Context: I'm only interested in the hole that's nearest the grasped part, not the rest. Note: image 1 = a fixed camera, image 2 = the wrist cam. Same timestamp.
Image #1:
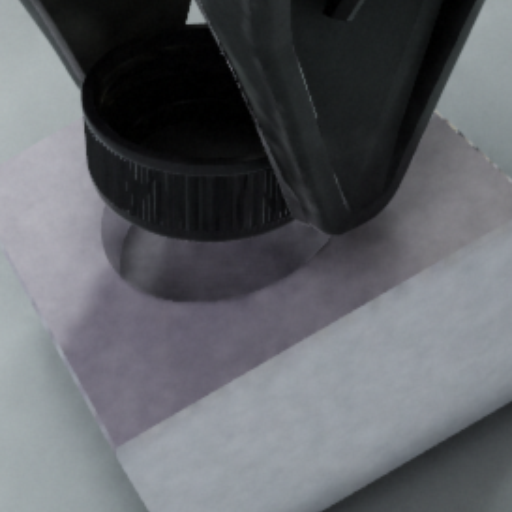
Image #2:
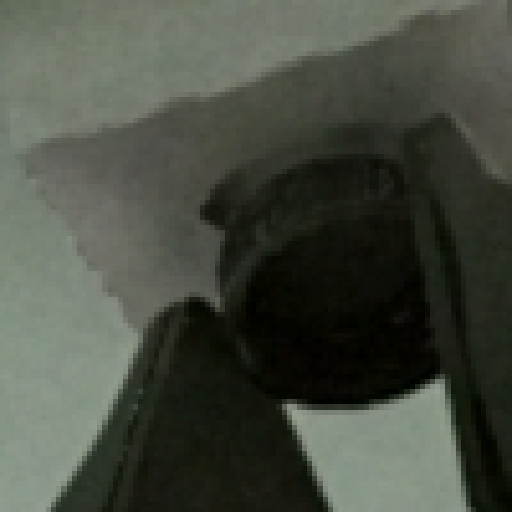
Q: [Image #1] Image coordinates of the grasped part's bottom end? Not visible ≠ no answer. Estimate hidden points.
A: (208, 173)
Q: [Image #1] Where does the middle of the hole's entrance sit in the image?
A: (221, 201)
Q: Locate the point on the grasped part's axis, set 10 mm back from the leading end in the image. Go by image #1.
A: (208, 106)
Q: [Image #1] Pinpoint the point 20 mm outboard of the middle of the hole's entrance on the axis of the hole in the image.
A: (174, 88)
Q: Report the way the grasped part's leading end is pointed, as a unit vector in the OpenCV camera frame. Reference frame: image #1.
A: [0.08, 0.79, 0.60]
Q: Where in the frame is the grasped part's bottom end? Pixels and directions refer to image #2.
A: (340, 247)
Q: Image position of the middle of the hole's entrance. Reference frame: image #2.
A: (328, 210)
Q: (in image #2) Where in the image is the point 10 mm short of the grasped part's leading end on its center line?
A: (356, 301)
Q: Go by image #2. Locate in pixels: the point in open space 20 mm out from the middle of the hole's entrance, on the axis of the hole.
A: (372, 350)
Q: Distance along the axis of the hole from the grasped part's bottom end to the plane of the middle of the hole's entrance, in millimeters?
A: 5.5 mm
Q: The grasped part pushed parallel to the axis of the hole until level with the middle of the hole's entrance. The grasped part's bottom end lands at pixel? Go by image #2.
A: (329, 211)
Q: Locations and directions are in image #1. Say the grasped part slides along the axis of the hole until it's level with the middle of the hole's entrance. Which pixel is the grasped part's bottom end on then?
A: (220, 202)
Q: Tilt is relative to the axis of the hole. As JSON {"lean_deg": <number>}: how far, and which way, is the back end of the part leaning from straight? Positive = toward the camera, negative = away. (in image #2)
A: {"lean_deg": 19}
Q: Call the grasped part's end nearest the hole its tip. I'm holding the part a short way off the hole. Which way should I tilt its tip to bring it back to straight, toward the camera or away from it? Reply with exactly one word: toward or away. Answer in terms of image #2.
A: toward
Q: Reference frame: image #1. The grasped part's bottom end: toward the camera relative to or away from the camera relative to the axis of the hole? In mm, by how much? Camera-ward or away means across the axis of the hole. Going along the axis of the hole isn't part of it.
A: Toward, 0.1 mm
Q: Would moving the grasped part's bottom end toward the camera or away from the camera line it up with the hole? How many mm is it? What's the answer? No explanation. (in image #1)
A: Away, 0.1 mm
